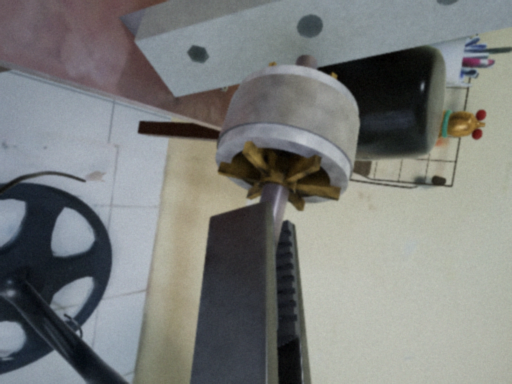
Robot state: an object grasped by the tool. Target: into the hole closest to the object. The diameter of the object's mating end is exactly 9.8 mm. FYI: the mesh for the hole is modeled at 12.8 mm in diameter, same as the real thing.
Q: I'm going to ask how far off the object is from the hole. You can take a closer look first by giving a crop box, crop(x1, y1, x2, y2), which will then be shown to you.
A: crop(250, 10, 400, 160)
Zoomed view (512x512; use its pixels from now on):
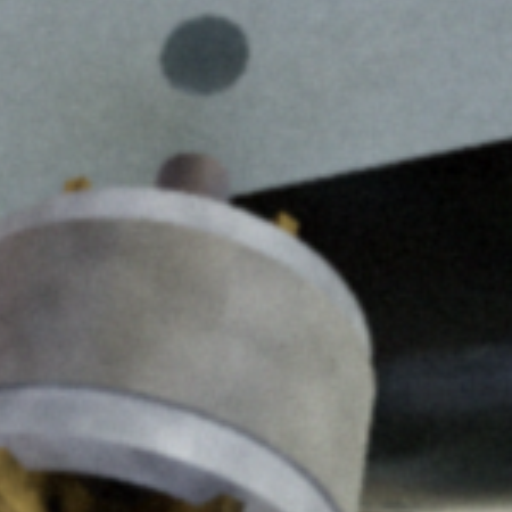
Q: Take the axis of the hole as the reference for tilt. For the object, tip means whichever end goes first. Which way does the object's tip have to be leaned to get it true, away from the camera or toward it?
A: Away
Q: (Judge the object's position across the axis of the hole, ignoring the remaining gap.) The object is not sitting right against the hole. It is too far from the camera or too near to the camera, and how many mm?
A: Too near to the camera, by 5 mm.
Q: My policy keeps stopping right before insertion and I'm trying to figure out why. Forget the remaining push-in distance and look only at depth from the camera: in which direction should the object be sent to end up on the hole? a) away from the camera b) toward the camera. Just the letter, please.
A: a
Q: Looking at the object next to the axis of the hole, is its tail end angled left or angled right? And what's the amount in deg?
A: 11° left
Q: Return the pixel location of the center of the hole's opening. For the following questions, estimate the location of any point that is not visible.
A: (204, 57)
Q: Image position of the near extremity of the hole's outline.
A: (204, 14)
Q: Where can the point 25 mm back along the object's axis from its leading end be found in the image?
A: (156, 335)
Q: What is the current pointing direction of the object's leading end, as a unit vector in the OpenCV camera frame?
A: [0.24, -0.89, 0.38]
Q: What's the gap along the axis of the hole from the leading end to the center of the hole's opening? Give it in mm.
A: 32 mm
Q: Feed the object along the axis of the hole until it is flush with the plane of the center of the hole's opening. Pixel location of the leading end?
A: (192, 28)
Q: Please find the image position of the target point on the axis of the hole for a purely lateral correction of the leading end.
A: (207, 210)
